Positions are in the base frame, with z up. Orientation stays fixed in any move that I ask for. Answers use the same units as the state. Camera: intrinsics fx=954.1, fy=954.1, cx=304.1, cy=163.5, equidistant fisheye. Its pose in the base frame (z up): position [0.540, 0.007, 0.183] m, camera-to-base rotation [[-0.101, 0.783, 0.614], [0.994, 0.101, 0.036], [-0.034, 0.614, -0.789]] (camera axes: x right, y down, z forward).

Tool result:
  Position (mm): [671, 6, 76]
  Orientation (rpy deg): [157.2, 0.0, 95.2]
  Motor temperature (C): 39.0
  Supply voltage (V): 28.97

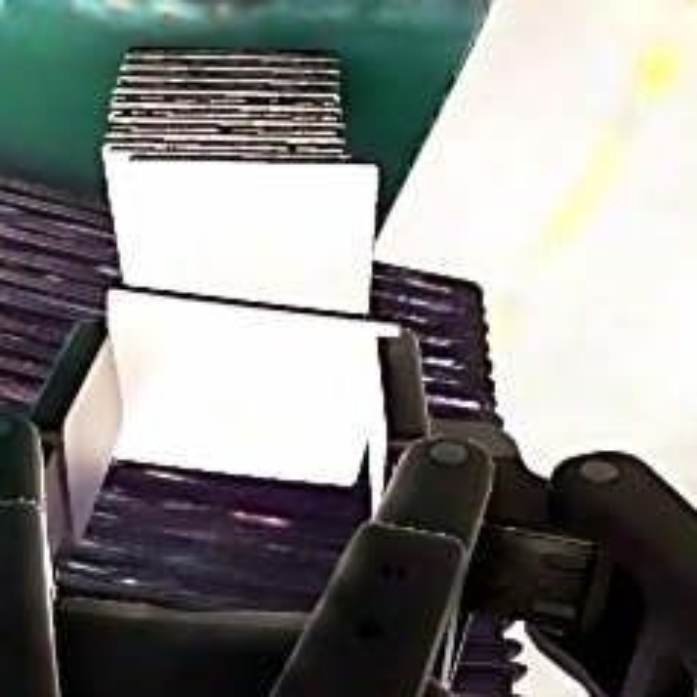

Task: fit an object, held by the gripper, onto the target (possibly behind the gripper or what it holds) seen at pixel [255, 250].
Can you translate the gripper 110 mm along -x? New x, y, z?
[561, 6, 76]
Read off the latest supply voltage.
28.97 V
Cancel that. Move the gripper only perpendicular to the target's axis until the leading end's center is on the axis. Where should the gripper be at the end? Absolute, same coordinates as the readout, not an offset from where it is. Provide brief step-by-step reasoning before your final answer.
Now at [671, 6, 76]
Move by [-1, 0, 0]
x: 671 - 1 = 670
y: 6 + 0 = 6
z: 76 + 0 = 76
=> [670, 6, 76]
